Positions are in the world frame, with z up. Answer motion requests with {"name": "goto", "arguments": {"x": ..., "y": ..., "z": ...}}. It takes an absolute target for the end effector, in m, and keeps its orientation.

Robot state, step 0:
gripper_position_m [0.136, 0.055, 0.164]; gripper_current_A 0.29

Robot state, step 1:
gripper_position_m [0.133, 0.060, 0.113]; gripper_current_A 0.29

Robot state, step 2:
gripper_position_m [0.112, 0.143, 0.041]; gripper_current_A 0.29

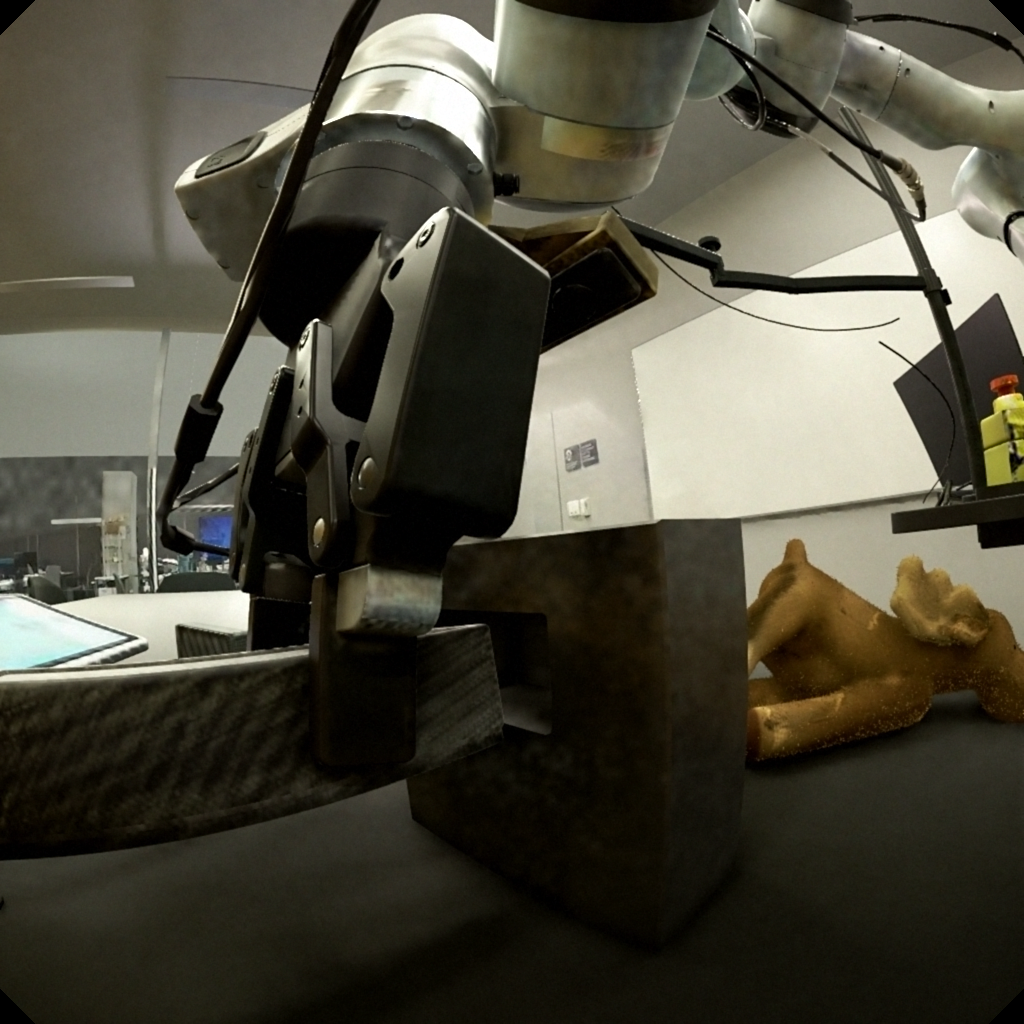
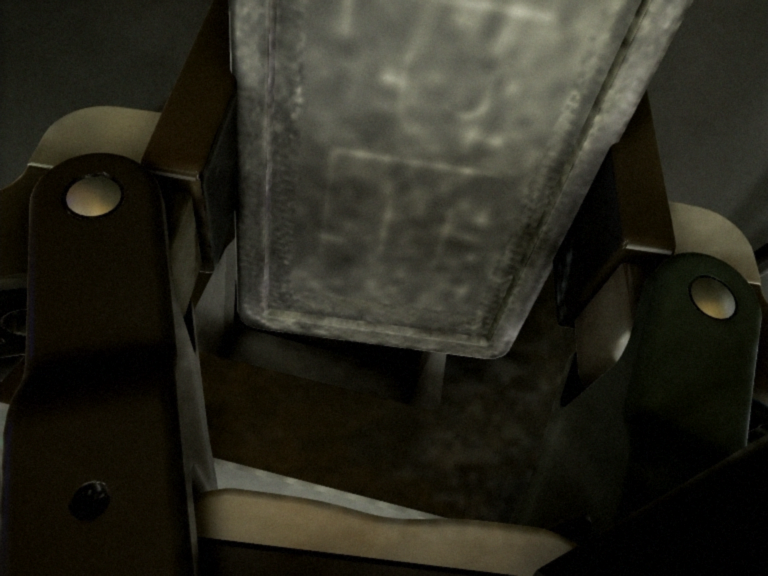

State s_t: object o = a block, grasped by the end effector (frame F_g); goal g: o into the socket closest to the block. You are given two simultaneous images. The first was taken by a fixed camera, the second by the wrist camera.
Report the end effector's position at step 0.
[0.136, 0.055, 0.164]
